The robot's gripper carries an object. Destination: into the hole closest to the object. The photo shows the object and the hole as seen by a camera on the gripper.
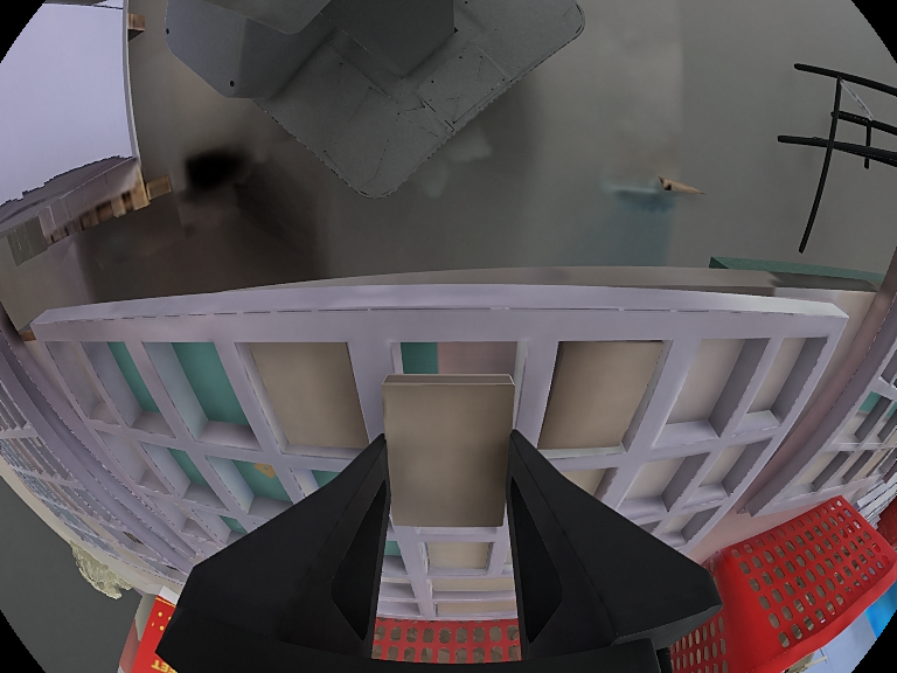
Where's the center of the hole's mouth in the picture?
(458, 411)
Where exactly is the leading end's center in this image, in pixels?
(448, 449)
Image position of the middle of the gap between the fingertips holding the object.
(448, 447)
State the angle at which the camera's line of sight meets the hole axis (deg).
44°
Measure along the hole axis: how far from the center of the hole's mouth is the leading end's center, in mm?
10.7 mm
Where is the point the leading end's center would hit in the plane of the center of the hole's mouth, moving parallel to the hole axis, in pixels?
(448, 425)
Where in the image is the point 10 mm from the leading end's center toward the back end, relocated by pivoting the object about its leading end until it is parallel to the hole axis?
(447, 473)
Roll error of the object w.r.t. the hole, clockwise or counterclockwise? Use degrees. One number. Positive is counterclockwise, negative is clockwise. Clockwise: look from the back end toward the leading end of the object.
-1
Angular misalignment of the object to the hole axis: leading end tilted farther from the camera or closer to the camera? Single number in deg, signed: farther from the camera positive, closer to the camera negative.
20
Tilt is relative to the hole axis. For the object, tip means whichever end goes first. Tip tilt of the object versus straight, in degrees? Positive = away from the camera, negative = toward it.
+20°
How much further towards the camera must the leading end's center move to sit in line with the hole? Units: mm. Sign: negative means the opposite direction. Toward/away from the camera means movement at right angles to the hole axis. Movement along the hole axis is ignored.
7.0
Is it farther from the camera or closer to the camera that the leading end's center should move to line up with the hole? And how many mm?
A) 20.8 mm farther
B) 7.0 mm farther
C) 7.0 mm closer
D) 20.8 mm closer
C
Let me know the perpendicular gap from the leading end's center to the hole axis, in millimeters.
7.8 mm
